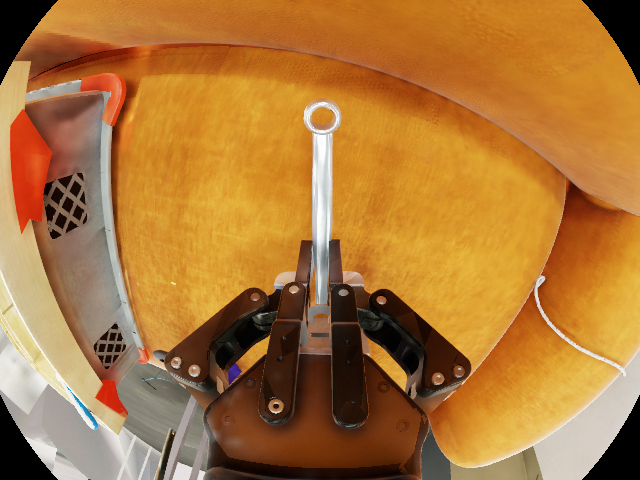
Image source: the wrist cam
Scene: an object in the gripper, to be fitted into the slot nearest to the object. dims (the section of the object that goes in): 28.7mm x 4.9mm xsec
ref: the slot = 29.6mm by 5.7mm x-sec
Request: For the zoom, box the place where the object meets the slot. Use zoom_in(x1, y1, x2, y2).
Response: zoom_in(220, 210, 420, 410)
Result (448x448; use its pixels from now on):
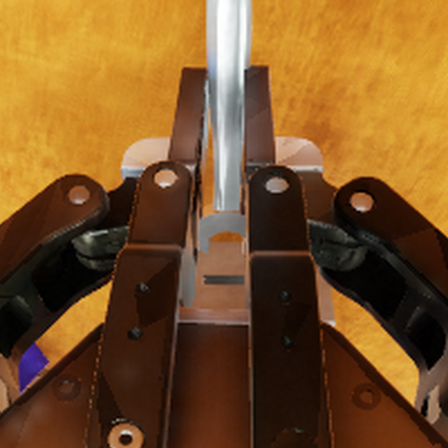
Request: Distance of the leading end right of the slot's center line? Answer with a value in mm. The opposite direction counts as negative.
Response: -4
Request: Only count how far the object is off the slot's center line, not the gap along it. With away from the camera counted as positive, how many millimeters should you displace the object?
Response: 9 mm
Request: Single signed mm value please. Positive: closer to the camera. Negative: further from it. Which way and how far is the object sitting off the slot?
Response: 9
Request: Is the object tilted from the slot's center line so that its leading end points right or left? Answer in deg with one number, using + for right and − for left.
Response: -1
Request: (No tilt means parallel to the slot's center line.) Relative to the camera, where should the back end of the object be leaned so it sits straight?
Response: Away from the camera
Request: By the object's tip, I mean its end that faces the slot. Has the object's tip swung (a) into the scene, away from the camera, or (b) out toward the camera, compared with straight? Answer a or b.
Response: a
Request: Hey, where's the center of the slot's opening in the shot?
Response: (237, 280)
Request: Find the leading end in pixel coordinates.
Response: (227, 250)
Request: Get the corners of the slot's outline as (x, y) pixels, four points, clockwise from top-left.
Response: (203, 274), (271, 275), (271, 285), (202, 284)
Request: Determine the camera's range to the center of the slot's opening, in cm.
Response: 24.1 cm
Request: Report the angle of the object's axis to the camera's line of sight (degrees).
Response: 34 degrees
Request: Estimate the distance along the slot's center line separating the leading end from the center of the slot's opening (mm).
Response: 29 mm
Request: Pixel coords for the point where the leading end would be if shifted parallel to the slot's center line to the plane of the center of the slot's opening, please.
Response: (228, 297)
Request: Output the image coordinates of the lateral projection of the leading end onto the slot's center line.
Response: (236, 233)
